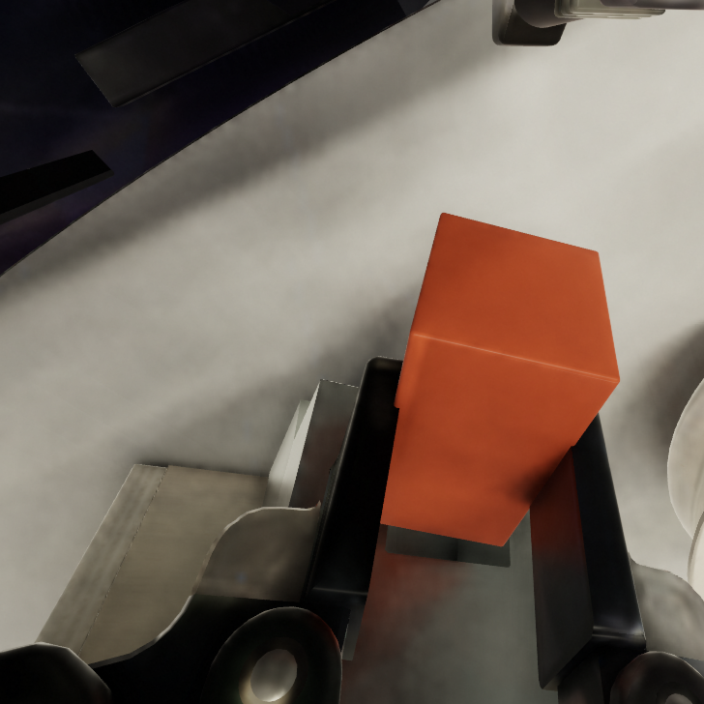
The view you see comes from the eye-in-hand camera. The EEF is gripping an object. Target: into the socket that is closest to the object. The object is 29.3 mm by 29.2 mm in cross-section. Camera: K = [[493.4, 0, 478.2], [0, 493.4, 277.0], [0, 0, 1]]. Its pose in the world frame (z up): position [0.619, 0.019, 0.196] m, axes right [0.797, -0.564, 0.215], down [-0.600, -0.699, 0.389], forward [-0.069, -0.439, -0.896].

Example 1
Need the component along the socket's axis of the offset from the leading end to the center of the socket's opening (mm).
7 mm

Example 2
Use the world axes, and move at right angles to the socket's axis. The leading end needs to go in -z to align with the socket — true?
no

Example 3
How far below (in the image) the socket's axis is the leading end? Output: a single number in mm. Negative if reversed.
-2

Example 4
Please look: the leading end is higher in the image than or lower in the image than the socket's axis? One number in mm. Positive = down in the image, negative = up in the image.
-2

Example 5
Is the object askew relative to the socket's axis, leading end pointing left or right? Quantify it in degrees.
right, 11°

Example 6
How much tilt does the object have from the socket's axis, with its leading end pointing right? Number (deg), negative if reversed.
11

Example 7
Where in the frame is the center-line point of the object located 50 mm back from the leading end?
(504, 325)

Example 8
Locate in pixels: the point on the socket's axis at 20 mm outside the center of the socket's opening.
(489, 459)

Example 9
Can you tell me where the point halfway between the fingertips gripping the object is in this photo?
(473, 406)

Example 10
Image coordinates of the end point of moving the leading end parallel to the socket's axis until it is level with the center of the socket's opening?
(434, 480)

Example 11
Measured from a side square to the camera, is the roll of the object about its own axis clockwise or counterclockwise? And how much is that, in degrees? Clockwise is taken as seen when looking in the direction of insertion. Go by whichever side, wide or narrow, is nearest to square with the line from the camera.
counterclockwise, 13°

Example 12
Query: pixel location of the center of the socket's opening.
(452, 490)

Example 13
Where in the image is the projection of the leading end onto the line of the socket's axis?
(464, 480)

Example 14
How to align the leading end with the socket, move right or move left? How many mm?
right, 5 mm

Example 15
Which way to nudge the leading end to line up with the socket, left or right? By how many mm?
right, 5 mm

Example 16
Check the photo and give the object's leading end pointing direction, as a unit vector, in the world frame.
[-0.67, -0.66, -0.34]

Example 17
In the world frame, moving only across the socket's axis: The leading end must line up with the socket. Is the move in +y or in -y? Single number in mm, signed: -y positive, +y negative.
4

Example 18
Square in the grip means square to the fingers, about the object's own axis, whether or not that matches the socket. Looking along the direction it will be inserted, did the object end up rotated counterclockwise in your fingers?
No

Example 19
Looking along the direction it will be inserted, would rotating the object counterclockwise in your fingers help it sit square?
Yes

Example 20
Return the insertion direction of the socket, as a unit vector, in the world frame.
[-0.75, -0.48, -0.45]

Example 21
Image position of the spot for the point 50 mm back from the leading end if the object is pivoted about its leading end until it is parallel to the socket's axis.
(561, 360)

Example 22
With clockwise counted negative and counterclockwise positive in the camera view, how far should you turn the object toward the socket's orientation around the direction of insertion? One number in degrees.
+7°

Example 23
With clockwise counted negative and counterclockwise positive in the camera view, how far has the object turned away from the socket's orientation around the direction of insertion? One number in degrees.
-7°

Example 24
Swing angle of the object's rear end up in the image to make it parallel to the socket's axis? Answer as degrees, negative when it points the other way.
-5

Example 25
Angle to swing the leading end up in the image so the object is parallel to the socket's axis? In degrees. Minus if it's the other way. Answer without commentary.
5
